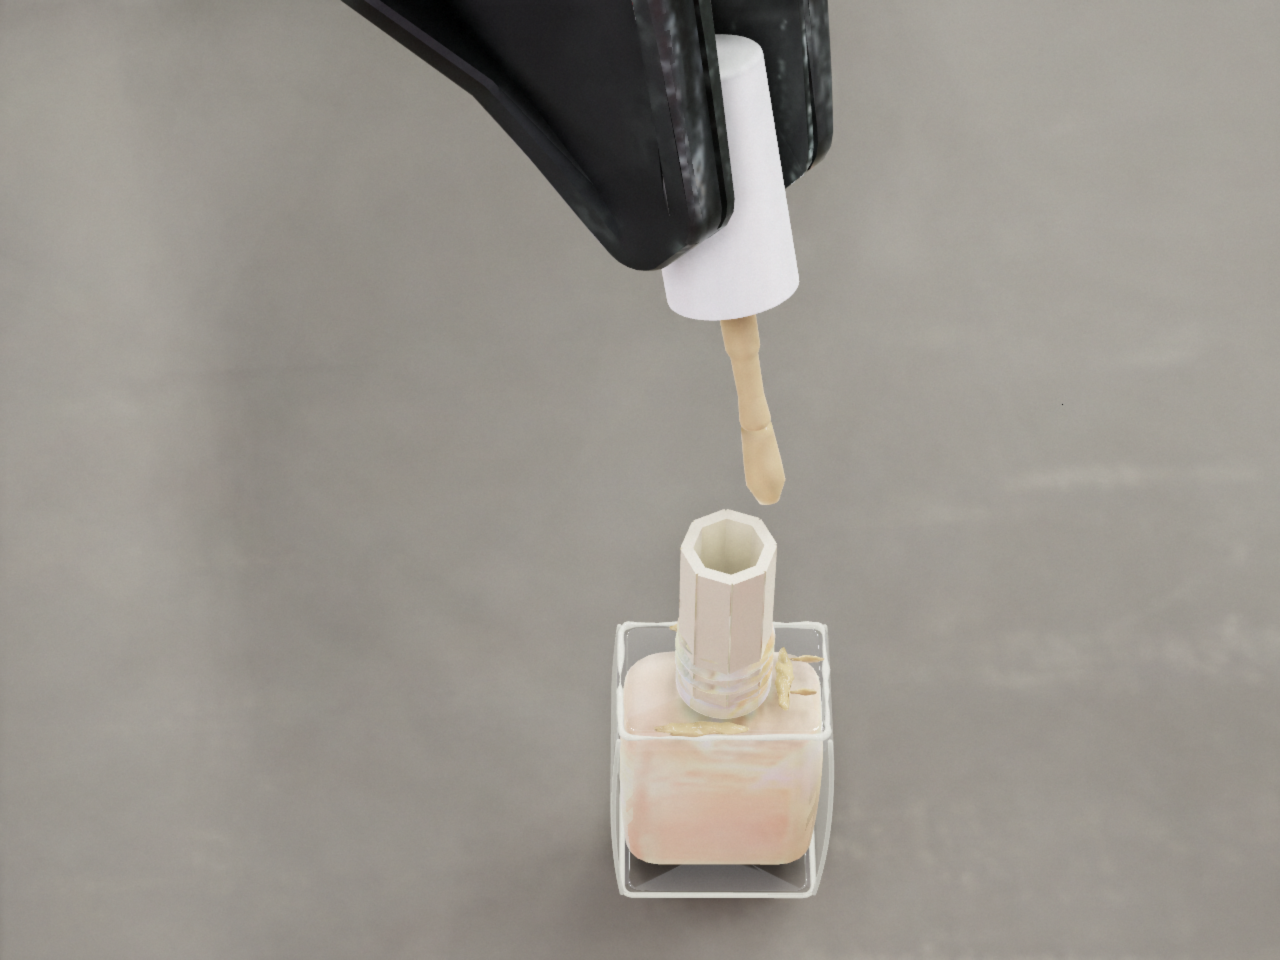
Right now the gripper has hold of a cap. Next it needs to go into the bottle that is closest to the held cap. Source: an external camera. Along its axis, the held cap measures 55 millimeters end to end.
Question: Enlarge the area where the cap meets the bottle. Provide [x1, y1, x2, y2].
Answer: [510, 320, 960, 770]
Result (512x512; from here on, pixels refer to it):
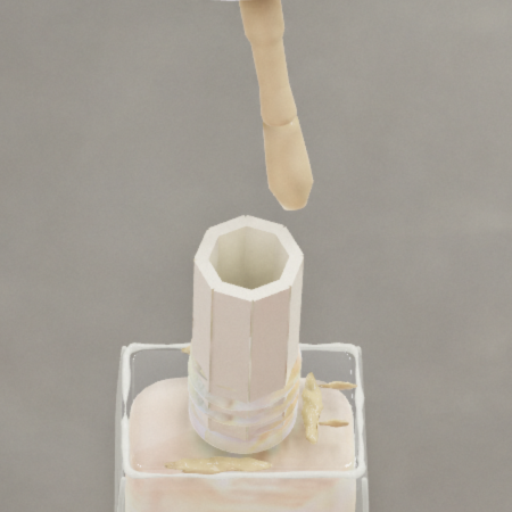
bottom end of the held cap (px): (294, 205)
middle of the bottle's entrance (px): (248, 257)
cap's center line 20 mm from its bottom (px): (264, 31)
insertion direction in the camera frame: [0.00, 0.63, 0.77]
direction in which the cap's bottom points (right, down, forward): [0.17, 0.87, 0.46]
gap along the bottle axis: 4.1 mm
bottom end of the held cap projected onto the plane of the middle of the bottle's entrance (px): (293, 230)
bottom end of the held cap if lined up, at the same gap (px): (249, 233)
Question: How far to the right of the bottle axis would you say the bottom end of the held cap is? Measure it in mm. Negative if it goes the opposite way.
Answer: 4.4
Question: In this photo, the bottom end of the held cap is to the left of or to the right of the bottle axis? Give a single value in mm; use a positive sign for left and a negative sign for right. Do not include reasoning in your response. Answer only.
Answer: -4.4
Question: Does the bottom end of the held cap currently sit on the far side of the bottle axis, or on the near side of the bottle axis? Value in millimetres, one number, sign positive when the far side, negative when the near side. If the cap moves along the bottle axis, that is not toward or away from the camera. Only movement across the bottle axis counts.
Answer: 3.8
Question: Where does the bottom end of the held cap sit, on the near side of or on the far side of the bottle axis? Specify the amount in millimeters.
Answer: far side, 3.8 mm
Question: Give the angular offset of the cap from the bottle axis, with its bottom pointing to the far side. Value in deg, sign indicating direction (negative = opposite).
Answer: -22
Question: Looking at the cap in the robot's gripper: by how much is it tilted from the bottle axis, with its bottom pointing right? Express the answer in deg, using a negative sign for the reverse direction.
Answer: 11
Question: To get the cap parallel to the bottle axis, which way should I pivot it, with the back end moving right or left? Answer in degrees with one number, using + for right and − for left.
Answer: 11
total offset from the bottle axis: 5.9 mm
